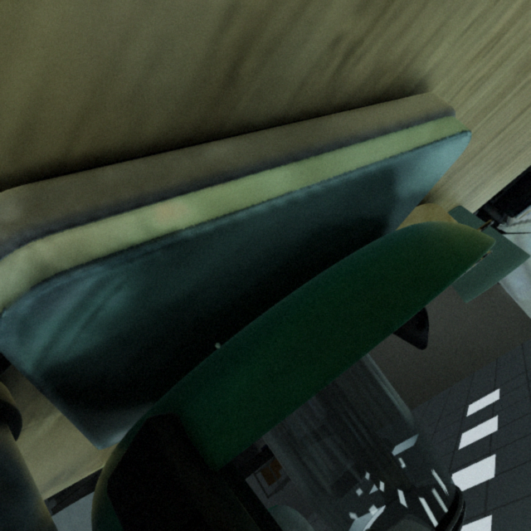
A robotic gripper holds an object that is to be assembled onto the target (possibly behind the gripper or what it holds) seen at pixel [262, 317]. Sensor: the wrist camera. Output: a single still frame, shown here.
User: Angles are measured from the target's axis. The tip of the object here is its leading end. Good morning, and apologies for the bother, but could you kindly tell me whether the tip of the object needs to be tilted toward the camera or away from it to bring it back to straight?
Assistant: Away
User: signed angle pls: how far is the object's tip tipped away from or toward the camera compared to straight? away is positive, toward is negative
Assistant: -3°
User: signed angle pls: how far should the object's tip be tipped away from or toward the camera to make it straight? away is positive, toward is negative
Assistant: +3°
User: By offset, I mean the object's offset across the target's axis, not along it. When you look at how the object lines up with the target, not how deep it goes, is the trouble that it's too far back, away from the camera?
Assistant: Yes
